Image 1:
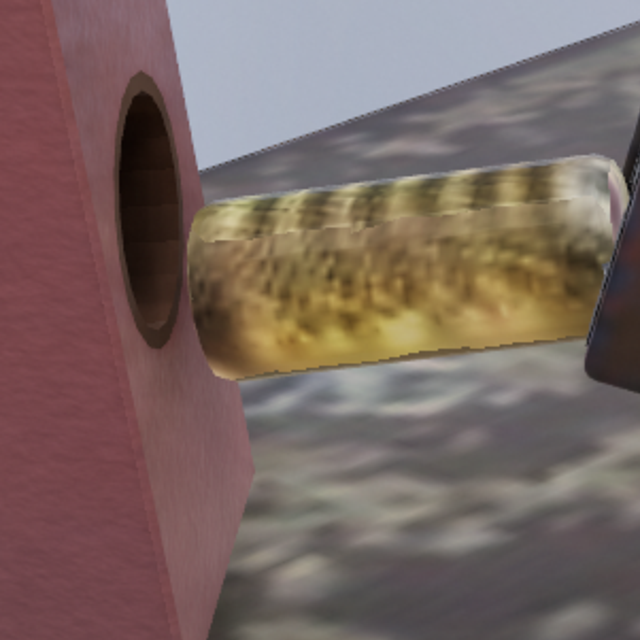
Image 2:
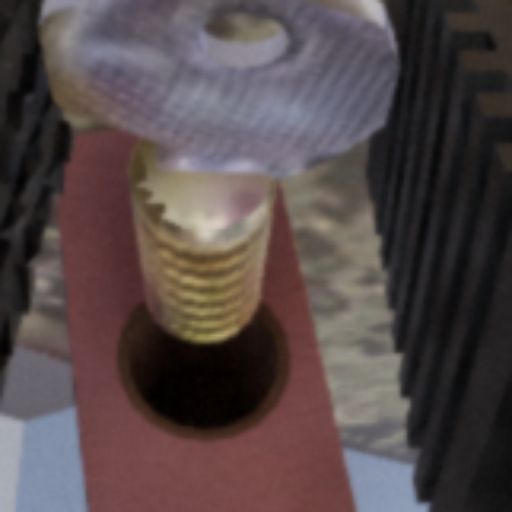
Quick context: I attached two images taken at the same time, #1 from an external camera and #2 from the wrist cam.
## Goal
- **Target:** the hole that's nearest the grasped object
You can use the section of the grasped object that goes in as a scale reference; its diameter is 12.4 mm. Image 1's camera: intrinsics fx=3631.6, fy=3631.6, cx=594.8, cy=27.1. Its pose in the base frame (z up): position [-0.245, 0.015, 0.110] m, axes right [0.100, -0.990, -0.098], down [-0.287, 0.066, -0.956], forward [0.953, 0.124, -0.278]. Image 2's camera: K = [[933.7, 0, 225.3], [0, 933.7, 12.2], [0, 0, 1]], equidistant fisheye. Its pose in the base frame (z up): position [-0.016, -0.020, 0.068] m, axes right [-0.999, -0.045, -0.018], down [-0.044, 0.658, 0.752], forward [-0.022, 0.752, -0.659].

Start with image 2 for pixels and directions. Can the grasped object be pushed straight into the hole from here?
Not yet. Tilt the grasped object's rear end 3° away from the viewer, pivoting on its leading end. Move the grasped object 6.4 mm toward the viewer. Then slide it straight in.
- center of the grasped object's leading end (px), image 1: (203, 294)
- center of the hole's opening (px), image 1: (150, 210)
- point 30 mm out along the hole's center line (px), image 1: (589, 183)
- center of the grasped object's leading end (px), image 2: (202, 293)
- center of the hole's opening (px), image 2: (203, 357)
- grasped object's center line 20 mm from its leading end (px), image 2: (202, 214)
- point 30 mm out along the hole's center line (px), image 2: (213, 227)
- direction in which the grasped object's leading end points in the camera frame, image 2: [-0.02, 0.61, 0.79]
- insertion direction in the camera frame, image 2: [-0.05, 0.66, 0.75]
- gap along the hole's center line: 2.7 mm
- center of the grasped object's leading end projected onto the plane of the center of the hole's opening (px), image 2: (201, 303)
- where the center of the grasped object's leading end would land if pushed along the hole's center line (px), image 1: (163, 296)
